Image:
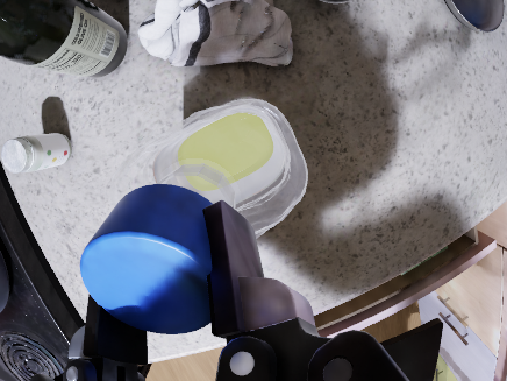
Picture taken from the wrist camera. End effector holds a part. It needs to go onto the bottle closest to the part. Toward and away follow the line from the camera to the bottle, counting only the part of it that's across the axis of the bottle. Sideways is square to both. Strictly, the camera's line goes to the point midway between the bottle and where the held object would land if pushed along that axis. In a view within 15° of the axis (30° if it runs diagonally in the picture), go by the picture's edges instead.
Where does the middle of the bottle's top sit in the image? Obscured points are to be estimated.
(188, 217)

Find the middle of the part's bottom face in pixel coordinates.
(170, 236)

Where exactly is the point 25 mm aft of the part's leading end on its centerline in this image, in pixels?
(149, 289)

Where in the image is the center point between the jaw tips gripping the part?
(169, 240)

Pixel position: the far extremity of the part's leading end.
(148, 271)

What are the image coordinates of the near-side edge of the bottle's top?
(211, 177)

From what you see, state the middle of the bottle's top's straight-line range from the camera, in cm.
12.2 cm

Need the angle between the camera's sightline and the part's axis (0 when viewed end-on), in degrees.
40.8°

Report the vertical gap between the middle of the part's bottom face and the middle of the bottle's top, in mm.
17.2 mm

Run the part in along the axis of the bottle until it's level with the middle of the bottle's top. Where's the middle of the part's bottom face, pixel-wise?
(180, 220)

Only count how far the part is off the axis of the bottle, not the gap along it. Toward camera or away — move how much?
2.8 mm toward the camera.

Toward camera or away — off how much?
2.8 mm away from the camera.

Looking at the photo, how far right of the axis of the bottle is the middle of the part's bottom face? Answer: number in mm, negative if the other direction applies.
-1.9

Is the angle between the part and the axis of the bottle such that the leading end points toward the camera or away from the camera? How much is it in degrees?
toward, 15.6°

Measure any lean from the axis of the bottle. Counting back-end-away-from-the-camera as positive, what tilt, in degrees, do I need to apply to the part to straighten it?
-15.6 degrees

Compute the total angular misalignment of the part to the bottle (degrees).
16.8°

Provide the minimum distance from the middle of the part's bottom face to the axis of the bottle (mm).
3.4 mm
